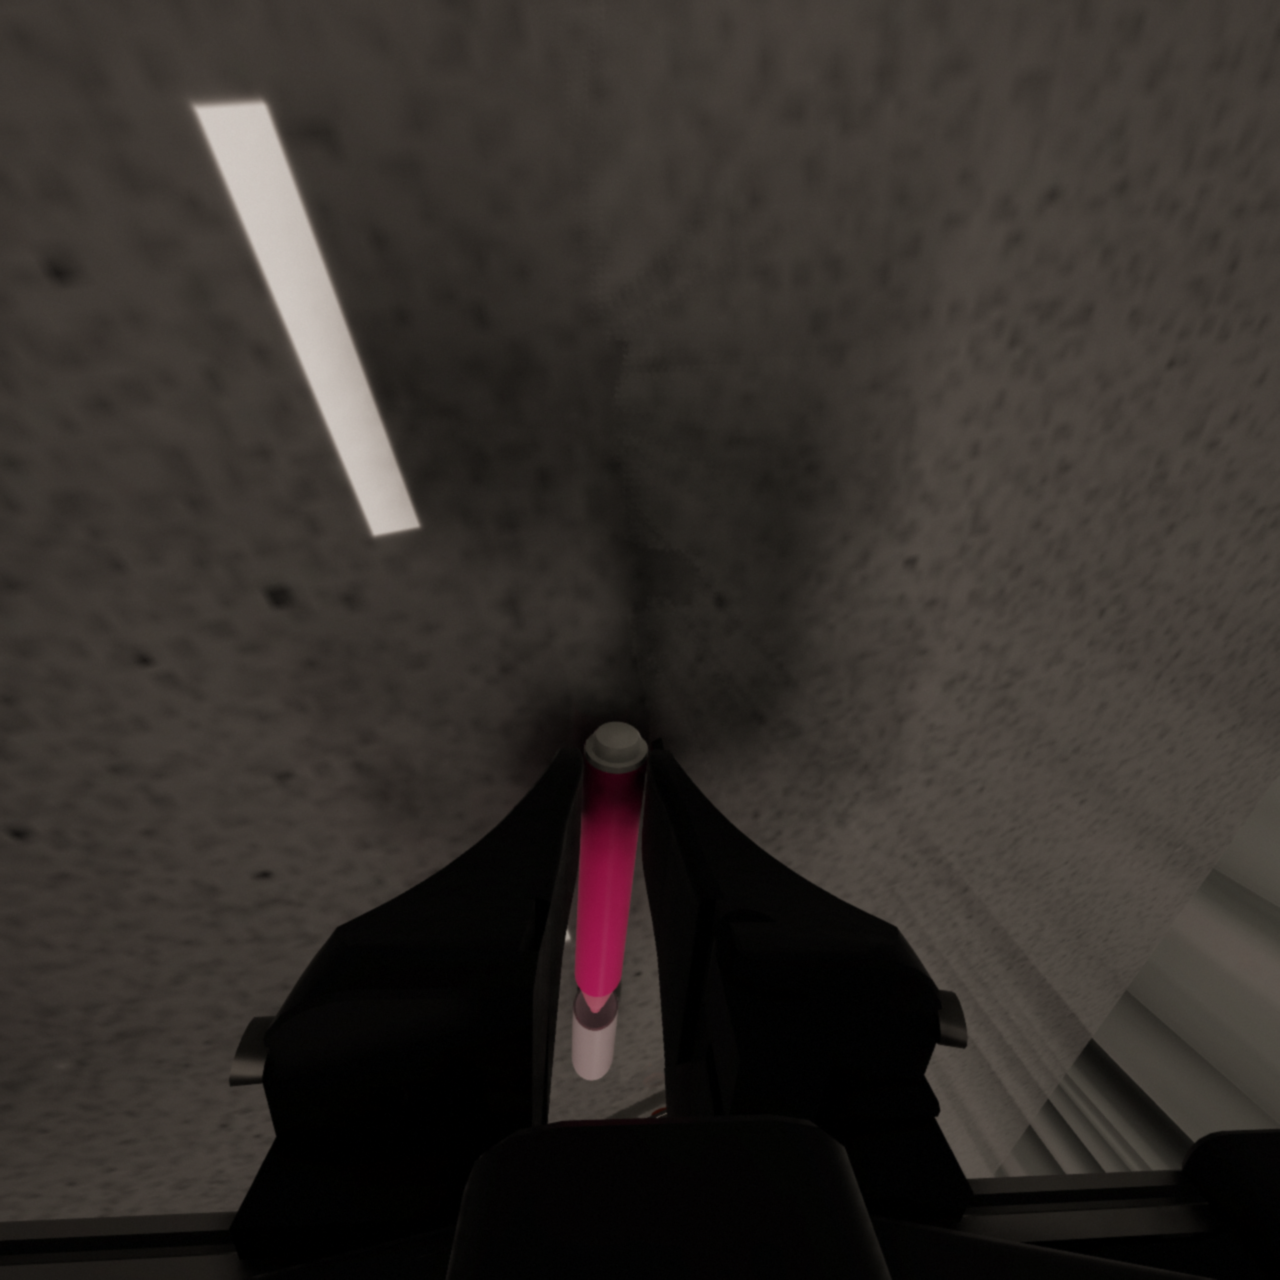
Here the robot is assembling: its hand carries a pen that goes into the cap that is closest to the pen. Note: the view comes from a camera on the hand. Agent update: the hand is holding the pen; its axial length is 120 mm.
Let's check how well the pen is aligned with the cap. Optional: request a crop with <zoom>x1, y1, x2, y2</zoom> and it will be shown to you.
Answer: <zoom>540, 950, 640, 1050</zoom>
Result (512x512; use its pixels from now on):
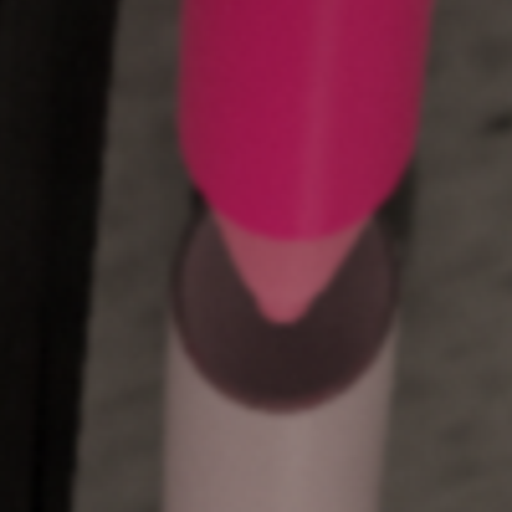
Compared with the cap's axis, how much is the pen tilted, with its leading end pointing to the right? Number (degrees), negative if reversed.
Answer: 0
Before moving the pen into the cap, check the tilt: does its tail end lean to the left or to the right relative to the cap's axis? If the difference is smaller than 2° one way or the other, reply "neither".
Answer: neither
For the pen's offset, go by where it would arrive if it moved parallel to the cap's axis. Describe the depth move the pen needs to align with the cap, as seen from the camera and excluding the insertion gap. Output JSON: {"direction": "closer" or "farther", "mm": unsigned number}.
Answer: {"direction": "farther", "mm": 2}
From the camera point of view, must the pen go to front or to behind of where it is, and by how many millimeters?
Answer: To behind, 2 mm
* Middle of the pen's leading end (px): (283, 301)
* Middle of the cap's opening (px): (286, 279)
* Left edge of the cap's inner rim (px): (182, 276)
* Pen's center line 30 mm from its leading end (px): (304, 40)
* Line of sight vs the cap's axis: 26°
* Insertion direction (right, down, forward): [-0.08, 0.89, 0.44]
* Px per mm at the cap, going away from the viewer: 16.3
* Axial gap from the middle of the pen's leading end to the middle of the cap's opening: 1 mm
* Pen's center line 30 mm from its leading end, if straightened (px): (300, 39)
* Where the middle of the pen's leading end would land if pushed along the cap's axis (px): (282, 312)
